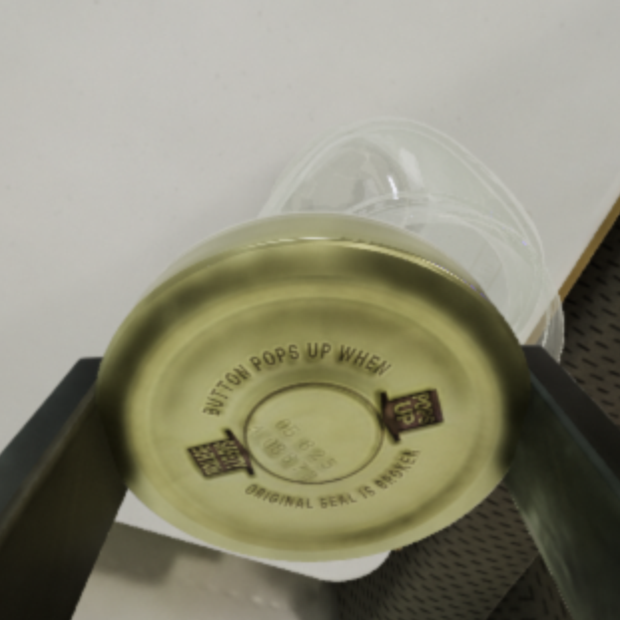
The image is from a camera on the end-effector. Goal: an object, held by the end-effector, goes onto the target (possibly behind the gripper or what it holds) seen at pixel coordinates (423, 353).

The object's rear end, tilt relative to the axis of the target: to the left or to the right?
left
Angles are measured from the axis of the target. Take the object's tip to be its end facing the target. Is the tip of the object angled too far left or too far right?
Too far right
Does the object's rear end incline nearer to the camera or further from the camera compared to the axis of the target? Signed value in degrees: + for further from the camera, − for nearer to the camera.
+7
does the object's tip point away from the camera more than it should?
no
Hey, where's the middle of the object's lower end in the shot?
[313, 388]
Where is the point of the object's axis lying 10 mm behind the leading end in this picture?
[314, 434]
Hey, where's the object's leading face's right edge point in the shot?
[502, 346]
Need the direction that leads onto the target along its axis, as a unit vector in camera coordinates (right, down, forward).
[-0.01, -0.31, 0.95]
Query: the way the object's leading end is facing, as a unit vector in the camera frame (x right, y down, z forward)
[-0.02, -0.43, 0.90]
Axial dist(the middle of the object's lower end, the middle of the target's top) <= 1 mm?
no
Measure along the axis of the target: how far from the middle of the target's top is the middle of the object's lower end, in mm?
10.3 mm
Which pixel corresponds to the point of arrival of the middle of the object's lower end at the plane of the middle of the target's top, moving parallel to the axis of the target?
[312, 357]
